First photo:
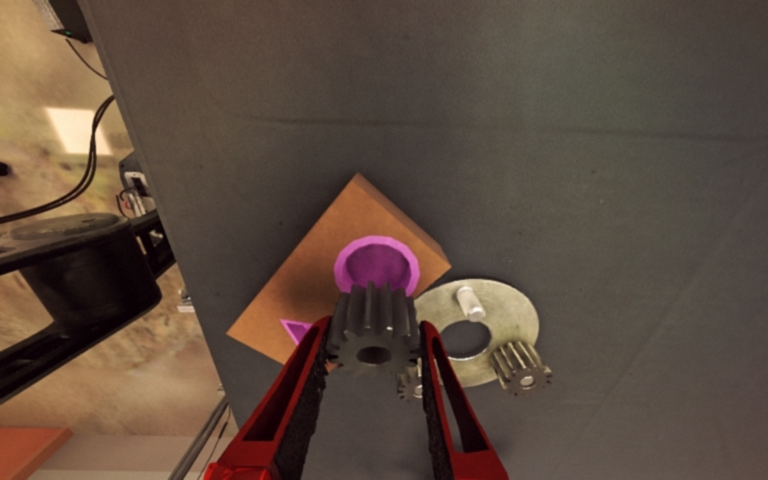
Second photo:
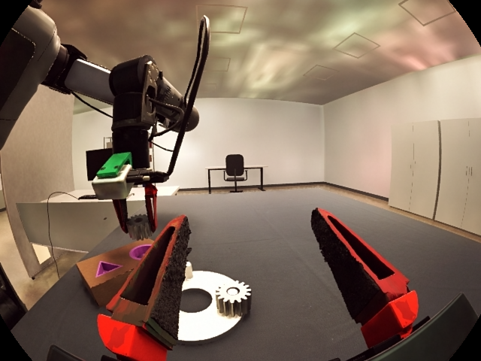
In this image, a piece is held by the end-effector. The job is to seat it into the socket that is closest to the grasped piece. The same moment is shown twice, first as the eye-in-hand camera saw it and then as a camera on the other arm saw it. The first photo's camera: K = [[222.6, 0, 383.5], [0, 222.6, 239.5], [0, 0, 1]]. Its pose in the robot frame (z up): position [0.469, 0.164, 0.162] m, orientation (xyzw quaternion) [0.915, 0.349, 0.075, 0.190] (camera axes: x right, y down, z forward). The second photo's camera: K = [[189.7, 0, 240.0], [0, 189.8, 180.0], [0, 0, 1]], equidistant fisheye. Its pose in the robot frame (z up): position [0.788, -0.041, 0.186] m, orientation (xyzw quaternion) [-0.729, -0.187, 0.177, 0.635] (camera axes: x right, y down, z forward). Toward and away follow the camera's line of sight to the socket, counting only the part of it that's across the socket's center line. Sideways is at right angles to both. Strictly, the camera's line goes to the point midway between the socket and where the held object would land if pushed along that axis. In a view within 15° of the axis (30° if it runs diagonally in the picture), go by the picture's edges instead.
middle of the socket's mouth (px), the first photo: [376, 274]
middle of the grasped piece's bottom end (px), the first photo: [375, 308]
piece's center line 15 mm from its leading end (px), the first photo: [375, 334]
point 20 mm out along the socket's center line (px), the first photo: [375, 293]
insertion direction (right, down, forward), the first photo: [0.00, -0.40, 0.92]
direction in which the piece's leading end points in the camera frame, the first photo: [-0.01, -0.56, 0.83]
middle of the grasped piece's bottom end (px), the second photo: [141, 233]
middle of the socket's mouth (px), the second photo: [145, 251]
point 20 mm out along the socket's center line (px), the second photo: [142, 240]
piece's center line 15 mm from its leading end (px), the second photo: [139, 225]
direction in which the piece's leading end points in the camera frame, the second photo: [-0.02, 0.95, 0.31]
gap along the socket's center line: 33 mm
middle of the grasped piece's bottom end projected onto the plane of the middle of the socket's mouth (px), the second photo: [145, 251]
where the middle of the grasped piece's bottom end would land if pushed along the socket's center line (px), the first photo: [377, 274]

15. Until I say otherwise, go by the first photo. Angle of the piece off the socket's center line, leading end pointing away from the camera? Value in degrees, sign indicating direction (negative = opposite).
-10.7
